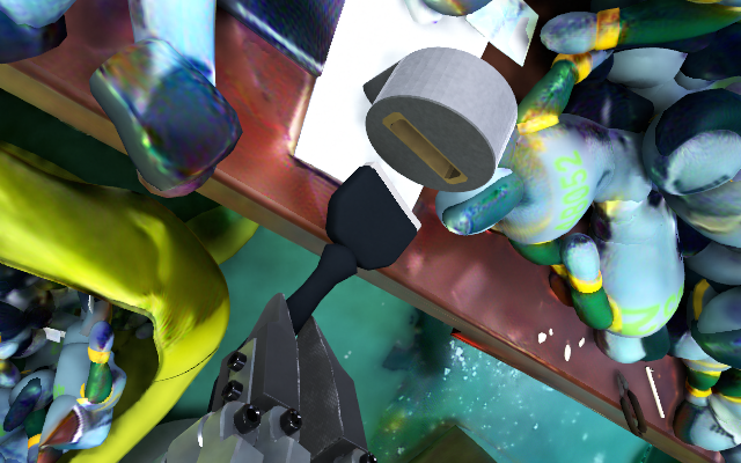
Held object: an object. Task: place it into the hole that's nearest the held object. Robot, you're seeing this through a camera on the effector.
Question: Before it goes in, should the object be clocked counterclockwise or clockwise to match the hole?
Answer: counterclockwise
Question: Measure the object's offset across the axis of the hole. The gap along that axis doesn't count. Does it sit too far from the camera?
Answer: No.
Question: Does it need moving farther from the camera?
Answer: Yes.
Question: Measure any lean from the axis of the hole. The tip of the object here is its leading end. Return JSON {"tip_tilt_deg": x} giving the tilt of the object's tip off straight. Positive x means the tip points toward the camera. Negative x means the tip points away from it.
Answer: {"tip_tilt_deg": -2}
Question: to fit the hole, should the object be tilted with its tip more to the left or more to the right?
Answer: left
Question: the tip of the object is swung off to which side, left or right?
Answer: right
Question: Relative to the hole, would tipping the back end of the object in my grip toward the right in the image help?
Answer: Yes
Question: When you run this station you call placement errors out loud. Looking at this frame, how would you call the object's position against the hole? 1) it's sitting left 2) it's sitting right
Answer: 1
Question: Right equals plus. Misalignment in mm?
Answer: -3.3 mm
